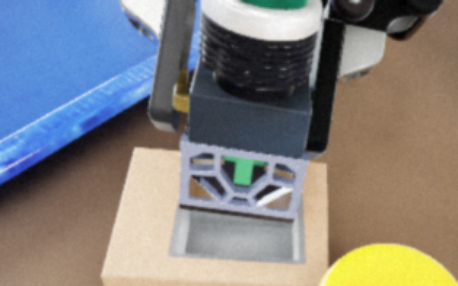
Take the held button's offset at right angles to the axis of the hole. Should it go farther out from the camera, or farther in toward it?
Farther in toward the camera, 2.4 mm.
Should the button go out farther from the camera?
No
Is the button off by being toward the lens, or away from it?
Away from the lens, 2.4 mm.
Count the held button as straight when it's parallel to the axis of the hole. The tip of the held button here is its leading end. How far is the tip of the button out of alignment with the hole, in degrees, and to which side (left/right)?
5 degrees, left
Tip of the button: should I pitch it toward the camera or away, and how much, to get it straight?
Away, 8°
